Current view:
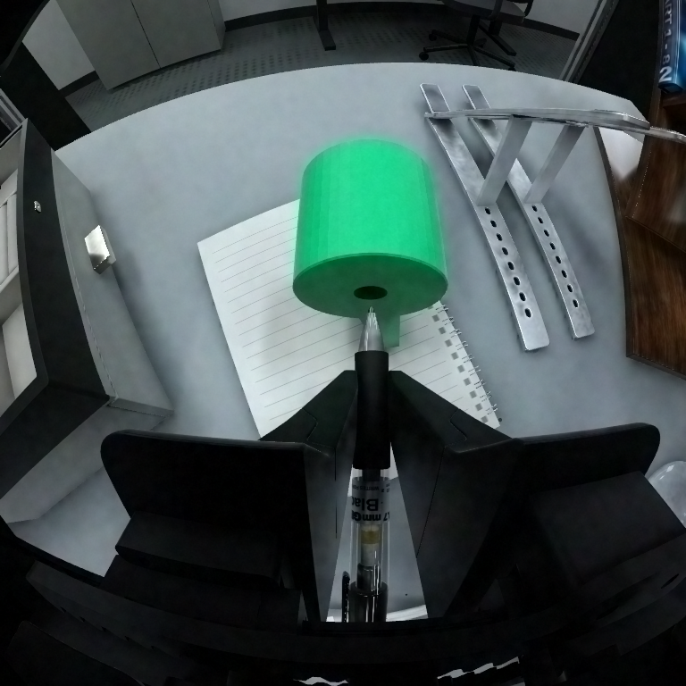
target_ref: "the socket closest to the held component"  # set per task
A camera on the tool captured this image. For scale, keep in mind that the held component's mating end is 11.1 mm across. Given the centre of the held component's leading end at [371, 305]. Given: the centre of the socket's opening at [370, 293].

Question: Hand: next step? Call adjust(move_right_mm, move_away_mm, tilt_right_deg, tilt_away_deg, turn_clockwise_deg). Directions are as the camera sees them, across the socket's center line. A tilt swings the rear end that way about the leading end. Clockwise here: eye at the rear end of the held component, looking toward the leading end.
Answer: adjust(-0.2, 4.6, 0, -1, 0)
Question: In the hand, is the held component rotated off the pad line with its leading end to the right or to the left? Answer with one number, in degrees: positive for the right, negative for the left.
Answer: 0
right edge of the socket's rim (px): [387, 292]
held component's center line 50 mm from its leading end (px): [371, 457]
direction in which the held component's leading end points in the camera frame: [0.01, -0.97, 0.25]
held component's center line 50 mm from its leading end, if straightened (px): [372, 457]
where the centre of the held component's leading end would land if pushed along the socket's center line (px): [370, 287]
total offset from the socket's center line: 4.6 mm
